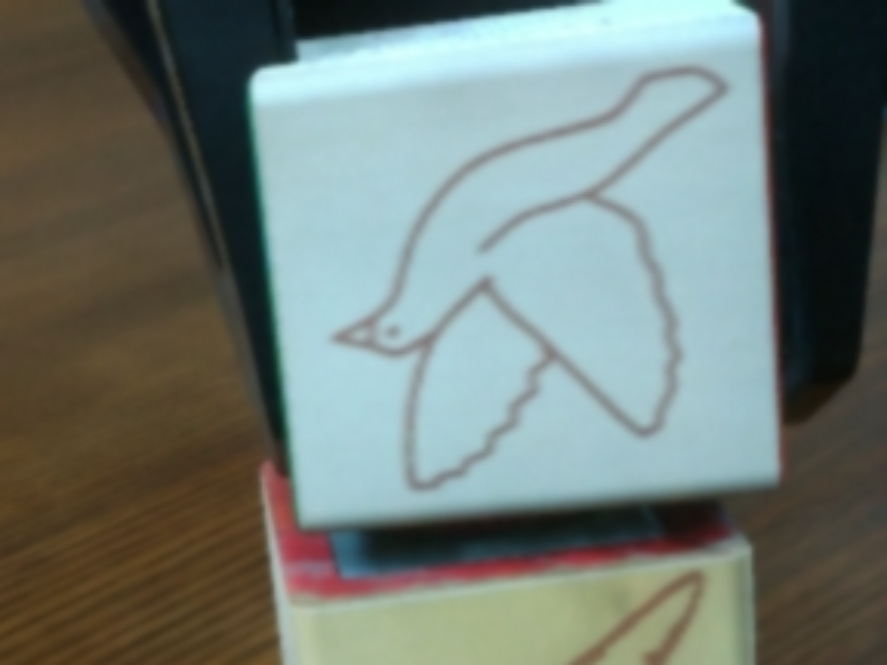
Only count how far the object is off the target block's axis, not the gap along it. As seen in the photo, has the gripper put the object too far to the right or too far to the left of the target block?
It has put it too far to the right.
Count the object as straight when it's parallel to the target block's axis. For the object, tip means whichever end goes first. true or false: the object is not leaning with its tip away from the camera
true
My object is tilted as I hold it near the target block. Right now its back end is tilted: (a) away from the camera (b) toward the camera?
a
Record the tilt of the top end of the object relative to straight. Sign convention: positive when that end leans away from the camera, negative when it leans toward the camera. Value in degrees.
6°
